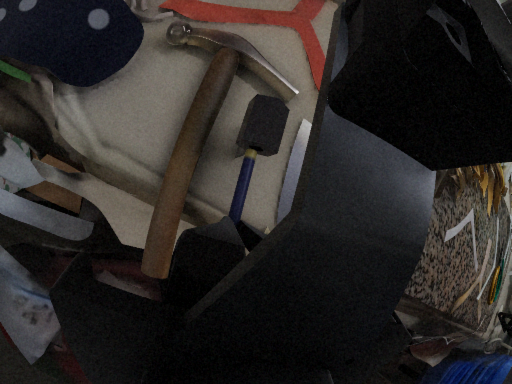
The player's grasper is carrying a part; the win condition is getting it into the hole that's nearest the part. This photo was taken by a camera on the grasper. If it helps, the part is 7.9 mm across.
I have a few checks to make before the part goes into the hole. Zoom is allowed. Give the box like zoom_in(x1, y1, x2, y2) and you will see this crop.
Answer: zoom_in(210, 100, 310, 200)
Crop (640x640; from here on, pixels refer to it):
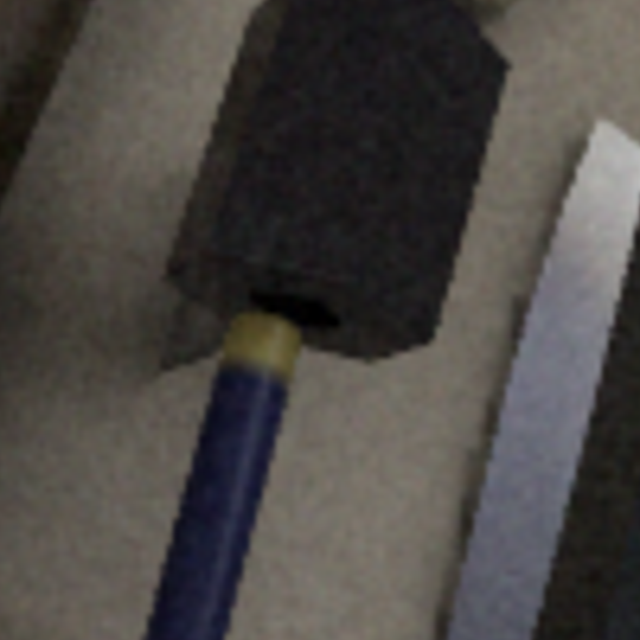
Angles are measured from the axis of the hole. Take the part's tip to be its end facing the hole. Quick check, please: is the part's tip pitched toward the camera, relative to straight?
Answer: No
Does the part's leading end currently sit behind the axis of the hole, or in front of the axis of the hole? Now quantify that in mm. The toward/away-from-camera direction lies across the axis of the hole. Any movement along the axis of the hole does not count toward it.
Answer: Can't tell exactly from this view: somewhere between 9.0 mm in front and 1.0 mm behind. A closer look or another angle would help.
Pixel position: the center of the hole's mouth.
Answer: (294, 310)
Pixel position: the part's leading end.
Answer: (268, 324)
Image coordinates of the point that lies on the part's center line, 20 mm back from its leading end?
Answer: (221, 498)
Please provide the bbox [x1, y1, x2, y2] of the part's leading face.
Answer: [232, 307, 304, 342]
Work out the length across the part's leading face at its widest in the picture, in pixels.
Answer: 74
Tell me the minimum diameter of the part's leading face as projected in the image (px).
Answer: 30
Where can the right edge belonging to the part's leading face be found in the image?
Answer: (304, 334)
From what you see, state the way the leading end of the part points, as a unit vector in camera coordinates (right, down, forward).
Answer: [0.23, -0.94, 0.25]
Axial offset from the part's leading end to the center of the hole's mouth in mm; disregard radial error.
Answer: 3.2 mm
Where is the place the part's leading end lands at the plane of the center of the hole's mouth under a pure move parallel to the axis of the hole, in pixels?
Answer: (276, 297)
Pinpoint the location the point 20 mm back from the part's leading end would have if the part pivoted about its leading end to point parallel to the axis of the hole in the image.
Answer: (214, 502)
